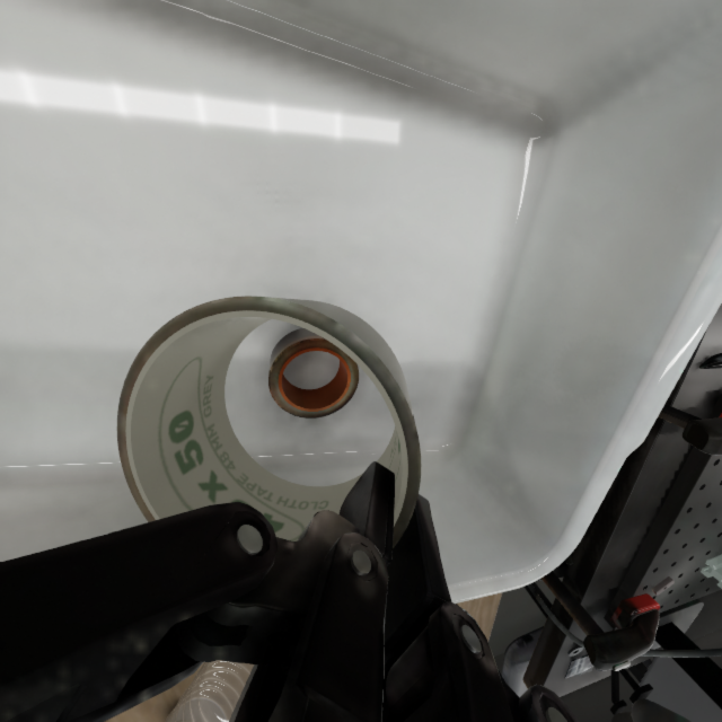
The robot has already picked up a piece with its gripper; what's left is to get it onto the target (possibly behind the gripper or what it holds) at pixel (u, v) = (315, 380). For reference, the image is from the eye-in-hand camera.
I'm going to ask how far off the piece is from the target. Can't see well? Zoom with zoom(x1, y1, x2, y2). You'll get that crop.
zoom(140, 240, 480, 580)
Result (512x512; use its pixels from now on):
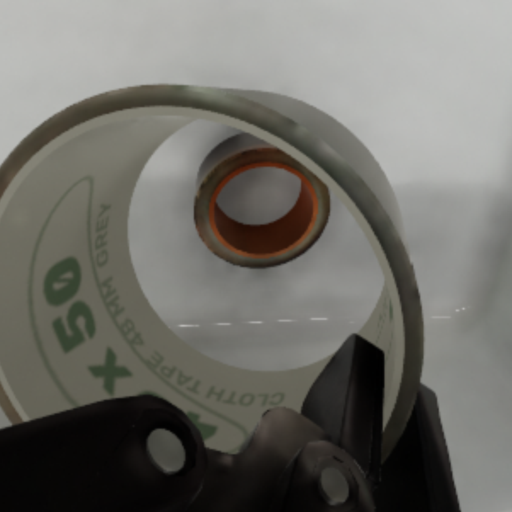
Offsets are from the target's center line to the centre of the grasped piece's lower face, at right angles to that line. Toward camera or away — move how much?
5 mm away from the camera.
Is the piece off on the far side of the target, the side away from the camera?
No
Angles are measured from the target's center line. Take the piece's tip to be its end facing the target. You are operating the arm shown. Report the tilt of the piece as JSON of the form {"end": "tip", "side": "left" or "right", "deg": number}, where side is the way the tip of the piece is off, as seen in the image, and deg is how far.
{"end": "tip", "side": "right", "deg": 18}
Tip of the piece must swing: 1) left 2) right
1
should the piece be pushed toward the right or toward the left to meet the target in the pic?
toward the right
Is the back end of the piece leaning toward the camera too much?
Yes
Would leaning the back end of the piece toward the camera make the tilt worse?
Yes
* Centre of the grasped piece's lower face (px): (254, 247)
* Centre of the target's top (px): (265, 211)
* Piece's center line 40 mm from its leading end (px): (200, 313)
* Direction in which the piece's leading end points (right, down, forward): [0.09, -0.18, 0.98]
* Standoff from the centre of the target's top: 32 mm
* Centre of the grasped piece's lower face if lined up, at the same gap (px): (277, 257)
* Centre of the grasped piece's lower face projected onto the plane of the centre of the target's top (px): (246, 202)
